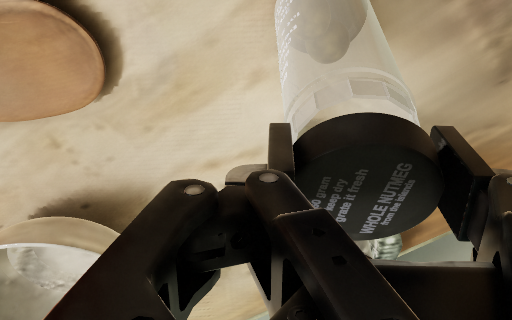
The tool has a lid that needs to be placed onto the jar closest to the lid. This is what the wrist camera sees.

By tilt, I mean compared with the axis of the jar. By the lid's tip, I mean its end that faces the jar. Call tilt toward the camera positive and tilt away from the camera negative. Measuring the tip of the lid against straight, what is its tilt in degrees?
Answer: +3°

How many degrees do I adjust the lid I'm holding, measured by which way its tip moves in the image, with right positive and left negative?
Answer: -6°

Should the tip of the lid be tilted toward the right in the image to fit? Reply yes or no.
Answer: no

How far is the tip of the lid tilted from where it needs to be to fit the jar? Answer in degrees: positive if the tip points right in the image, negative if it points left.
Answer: +6°

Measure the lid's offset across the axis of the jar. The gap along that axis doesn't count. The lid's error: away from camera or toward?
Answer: Away from the camera.
